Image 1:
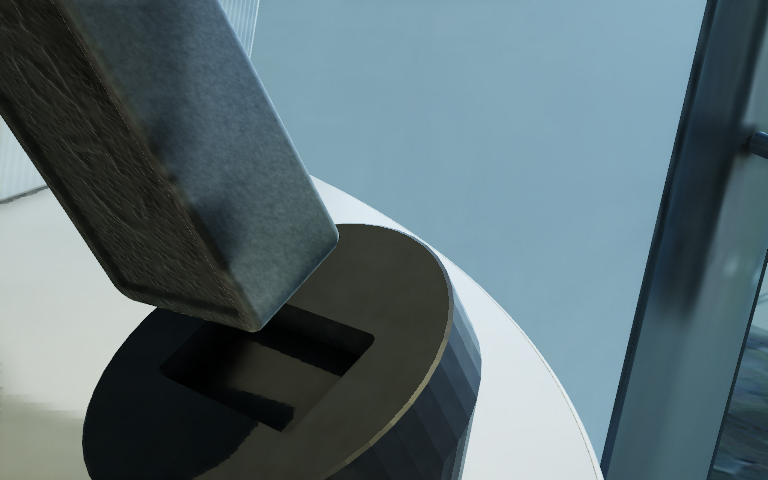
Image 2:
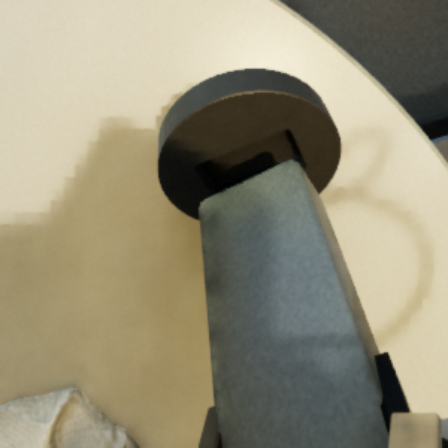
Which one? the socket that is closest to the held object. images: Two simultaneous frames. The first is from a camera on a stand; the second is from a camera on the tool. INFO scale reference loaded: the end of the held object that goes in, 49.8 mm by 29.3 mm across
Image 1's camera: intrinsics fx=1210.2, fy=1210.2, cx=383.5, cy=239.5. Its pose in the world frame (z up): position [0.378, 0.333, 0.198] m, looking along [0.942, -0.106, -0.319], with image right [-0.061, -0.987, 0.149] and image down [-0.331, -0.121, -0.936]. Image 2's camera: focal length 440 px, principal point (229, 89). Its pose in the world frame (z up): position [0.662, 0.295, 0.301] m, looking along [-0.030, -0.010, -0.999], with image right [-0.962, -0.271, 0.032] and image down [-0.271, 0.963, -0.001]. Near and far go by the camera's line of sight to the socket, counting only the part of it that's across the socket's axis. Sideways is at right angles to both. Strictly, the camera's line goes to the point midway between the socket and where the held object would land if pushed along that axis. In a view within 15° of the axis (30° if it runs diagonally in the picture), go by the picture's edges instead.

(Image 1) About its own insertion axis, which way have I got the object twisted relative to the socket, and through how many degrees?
Counterclockwise, through 5.3 degrees.
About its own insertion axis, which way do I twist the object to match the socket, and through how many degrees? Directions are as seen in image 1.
Clockwise, through 5.3 degrees.
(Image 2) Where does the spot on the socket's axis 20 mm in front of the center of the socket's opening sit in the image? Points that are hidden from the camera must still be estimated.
(258, 197)
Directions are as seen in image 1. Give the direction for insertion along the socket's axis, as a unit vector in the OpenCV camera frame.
[0.37, 0.74, 0.55]
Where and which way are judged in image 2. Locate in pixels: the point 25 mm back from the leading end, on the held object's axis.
(270, 241)
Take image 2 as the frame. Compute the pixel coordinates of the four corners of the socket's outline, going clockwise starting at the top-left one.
(192, 166), (289, 127), (307, 167), (217, 202)
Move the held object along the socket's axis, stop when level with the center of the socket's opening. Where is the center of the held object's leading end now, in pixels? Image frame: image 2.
(251, 162)
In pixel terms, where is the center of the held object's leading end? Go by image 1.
(232, 275)
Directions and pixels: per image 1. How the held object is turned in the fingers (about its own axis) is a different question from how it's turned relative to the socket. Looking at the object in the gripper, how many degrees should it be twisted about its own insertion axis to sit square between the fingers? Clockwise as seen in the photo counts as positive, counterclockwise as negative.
6.1°
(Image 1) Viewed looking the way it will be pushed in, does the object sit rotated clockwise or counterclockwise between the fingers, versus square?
counterclockwise
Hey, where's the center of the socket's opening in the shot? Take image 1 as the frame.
(262, 354)
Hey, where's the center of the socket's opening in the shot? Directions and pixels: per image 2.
(251, 167)
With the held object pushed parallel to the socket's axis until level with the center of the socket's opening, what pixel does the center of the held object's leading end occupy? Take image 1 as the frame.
(275, 346)
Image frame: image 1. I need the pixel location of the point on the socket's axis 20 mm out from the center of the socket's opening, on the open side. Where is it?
(223, 292)
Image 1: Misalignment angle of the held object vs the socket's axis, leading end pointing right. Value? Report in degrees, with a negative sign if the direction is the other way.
-0.7
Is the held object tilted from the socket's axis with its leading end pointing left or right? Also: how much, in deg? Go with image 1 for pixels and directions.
Left, 0.7 degrees
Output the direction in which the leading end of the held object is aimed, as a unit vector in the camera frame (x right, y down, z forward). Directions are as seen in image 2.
[-0.12, -0.56, 0.82]
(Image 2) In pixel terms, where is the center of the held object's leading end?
(259, 196)
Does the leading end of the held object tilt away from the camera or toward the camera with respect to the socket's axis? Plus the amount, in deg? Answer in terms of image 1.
Toward, 0.6 degrees
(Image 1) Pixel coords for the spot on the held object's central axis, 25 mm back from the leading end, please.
(180, 187)
